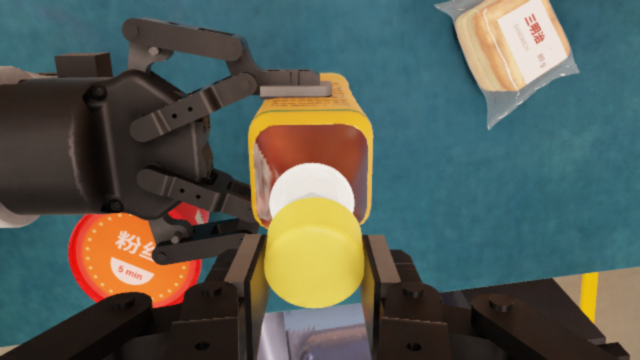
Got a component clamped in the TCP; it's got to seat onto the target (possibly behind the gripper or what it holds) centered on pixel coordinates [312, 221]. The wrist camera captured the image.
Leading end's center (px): (314,238)
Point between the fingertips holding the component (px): (314,271)
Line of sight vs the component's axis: 33.1°
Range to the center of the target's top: 17.7 cm
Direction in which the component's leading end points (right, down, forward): [-0.01, -0.44, 0.90]
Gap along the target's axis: 13 mm
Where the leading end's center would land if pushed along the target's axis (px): (314,221)
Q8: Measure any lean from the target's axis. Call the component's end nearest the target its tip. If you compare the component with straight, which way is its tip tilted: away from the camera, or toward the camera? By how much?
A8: Toward the camera, 7.5 degrees
